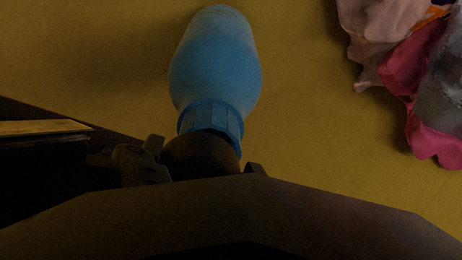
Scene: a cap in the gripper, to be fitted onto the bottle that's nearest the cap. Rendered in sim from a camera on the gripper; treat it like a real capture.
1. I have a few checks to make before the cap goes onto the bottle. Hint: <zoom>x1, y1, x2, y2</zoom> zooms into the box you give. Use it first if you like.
<zoom>130, 100, 260, 230</zoom>
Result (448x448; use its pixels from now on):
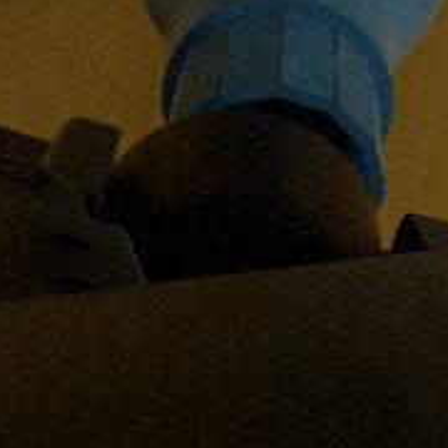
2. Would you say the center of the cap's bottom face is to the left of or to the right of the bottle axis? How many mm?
Left, 4.1 mm
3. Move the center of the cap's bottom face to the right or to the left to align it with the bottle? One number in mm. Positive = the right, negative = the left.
4.1
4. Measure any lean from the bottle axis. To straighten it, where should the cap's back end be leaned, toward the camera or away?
It should be leaned away from the camera.
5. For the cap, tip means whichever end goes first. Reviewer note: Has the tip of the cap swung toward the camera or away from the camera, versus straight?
The tip has swung 6° away from the camera.
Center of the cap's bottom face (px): (235, 243)
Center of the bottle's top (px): (271, 186)
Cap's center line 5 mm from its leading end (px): (233, 261)
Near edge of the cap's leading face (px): (246, 108)
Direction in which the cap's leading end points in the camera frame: [-0.03, -0.36, 0.93]
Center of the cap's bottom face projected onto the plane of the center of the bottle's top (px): (242, 182)
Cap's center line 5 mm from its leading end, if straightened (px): (233, 265)
